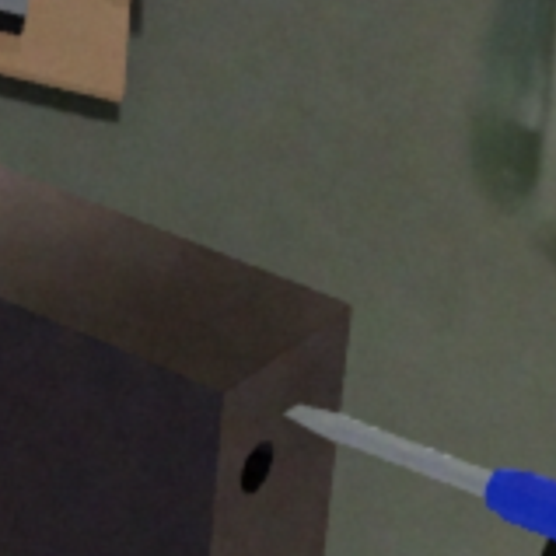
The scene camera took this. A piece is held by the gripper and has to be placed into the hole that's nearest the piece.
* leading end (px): (290, 409)
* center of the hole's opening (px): (257, 468)
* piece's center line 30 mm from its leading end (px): (517, 496)
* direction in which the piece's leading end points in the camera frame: [-0.85, -0.32, 0.42]
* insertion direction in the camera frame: [-0.85, -0.36, 0.38]
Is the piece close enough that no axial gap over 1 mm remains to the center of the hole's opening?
yes
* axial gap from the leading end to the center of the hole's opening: 0.4 mm
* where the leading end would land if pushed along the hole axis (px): (287, 408)
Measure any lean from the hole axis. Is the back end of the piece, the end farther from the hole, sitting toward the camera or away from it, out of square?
Toward the camera
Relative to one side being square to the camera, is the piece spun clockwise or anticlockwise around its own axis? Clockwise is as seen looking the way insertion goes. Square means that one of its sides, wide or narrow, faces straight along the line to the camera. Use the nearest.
anticlockwise
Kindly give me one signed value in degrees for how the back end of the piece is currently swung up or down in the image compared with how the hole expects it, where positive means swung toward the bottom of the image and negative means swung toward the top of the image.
-1.7°
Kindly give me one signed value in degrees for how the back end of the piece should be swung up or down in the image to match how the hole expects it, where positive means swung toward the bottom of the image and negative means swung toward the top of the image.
+1.7°
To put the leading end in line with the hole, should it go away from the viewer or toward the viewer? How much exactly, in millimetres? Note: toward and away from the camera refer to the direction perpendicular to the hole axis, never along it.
toward, 1.1 mm
